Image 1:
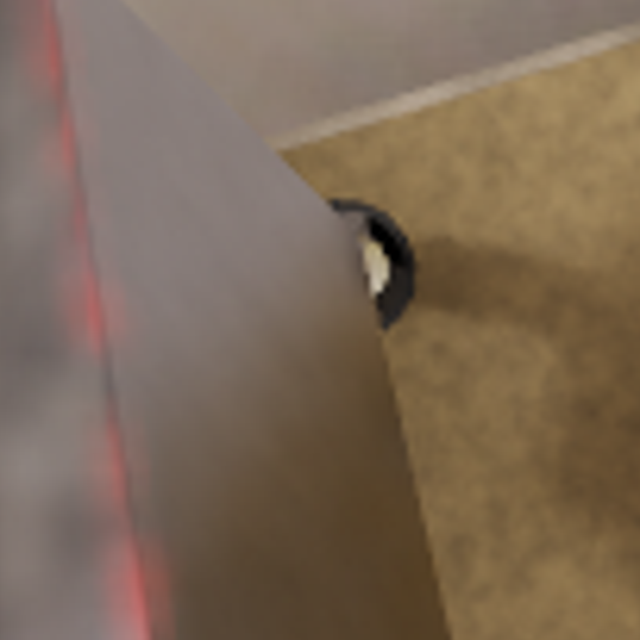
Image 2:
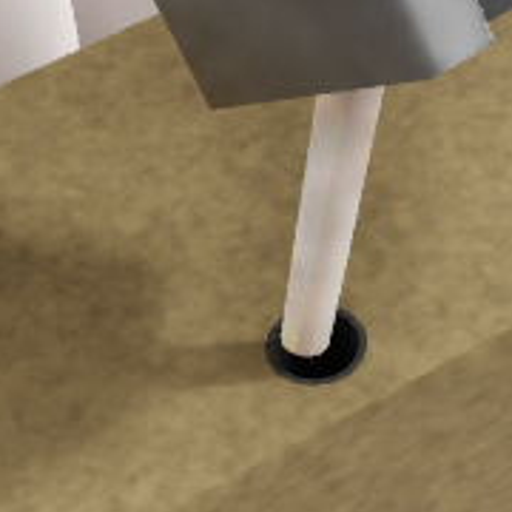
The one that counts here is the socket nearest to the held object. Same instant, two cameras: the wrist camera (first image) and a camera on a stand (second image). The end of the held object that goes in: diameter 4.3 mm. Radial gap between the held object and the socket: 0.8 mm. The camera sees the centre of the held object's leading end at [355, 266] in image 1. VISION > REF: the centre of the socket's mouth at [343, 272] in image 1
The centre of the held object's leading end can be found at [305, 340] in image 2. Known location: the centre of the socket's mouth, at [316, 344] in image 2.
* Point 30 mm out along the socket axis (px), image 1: [236, 348]
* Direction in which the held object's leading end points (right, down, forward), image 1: [0.42, -0.17, 0.89]
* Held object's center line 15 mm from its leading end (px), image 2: [334, 164]
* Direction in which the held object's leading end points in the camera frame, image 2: [-0.19, 0.75, 0.64]
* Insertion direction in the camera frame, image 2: [-0.01, 0.61, 0.79]
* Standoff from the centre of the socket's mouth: 1 mm
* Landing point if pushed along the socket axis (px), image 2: [306, 351]
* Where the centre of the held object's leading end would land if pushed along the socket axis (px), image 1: [359, 264]

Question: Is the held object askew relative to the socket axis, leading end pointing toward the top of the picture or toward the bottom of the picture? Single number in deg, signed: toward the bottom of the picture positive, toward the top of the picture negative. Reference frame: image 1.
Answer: -7.9

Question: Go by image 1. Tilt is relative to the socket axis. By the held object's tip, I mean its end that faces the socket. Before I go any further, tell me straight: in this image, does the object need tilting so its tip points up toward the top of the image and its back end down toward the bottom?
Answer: No

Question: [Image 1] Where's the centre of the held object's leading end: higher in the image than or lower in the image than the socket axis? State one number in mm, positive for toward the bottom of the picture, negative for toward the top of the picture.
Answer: 0

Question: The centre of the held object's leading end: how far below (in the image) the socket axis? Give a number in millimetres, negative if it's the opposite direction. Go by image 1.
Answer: 0

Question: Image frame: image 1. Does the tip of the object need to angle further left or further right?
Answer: Further left

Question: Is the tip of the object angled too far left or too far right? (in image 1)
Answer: Too far right

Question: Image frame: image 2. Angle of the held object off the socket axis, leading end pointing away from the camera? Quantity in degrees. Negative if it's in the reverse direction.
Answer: -9.8

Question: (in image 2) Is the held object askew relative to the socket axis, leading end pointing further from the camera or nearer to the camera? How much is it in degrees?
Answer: 9.8° nearer
